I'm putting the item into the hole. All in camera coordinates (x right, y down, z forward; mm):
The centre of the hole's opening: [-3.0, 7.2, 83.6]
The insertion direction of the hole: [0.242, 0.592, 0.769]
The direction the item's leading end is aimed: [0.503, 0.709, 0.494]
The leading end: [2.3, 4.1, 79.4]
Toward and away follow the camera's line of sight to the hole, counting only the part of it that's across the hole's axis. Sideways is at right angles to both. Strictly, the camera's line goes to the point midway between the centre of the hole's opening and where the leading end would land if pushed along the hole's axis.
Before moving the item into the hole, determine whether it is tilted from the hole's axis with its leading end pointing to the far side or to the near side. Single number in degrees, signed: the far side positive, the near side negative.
-21

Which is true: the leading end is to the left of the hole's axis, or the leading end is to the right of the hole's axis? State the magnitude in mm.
Right, 5.9 mm

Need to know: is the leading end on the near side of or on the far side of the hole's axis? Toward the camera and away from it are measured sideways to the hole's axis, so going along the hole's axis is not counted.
Near side

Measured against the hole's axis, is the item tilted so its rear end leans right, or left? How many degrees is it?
Left, 10°
